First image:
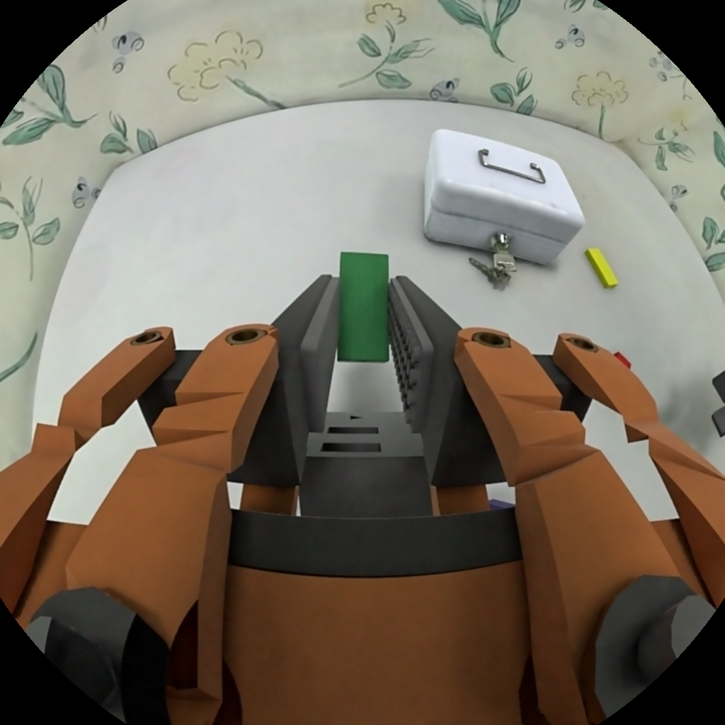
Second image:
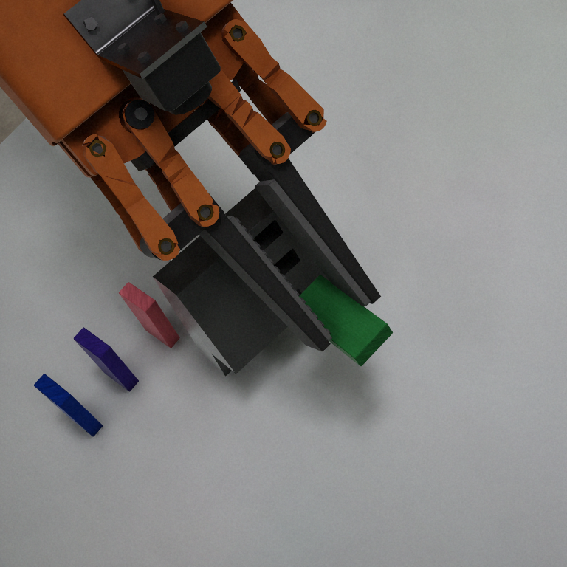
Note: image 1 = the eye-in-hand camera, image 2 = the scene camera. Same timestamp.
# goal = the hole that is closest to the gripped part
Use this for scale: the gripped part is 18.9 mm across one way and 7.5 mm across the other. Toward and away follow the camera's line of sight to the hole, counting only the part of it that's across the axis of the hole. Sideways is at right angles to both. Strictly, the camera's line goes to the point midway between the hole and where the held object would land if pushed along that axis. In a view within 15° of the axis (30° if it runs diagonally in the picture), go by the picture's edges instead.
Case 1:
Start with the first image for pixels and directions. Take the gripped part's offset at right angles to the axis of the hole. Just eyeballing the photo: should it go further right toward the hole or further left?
It should go further left.
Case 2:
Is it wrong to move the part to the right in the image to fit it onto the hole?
Yes
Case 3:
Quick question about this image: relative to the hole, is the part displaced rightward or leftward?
It's displaced rightward.
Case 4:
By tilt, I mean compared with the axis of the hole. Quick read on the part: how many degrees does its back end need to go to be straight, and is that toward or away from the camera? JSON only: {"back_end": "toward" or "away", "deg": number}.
{"back_end": "toward", "deg": 11}
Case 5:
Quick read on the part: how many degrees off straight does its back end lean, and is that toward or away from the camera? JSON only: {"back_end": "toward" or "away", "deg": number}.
{"back_end": "away", "deg": 11}
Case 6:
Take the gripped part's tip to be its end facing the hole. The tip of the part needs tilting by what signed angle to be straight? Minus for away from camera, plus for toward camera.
-11°
